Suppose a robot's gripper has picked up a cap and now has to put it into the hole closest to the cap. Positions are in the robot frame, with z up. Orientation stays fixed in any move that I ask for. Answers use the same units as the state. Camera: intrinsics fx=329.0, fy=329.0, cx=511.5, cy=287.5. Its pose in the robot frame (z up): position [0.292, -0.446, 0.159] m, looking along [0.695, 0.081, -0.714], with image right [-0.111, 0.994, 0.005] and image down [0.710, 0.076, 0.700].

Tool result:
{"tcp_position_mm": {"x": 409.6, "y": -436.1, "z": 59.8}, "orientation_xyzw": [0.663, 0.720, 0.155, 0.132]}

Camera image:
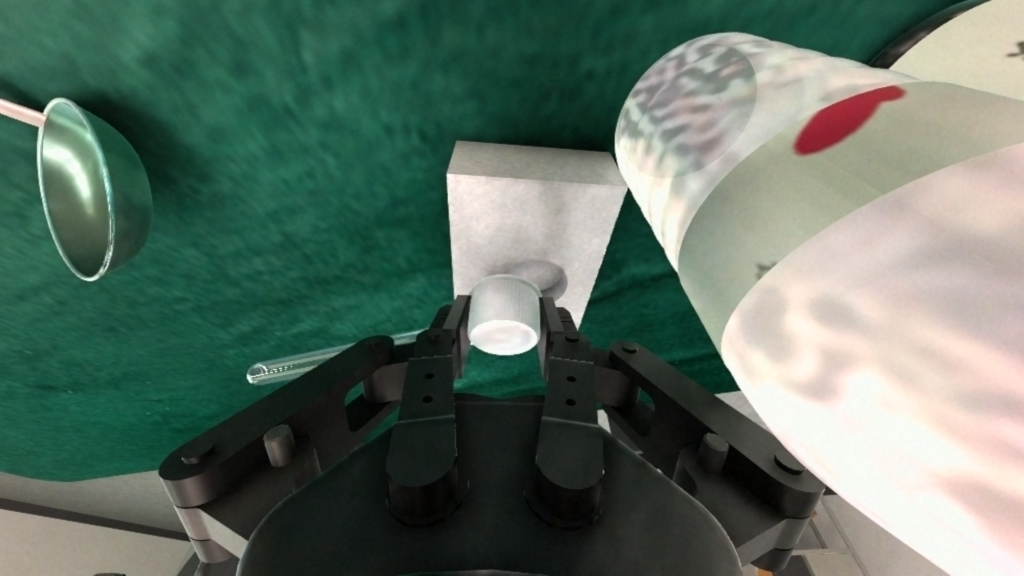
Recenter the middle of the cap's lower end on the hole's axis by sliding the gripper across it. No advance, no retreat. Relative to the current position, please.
{"x": 5.2, "y": 15.2, "z": 0.0}
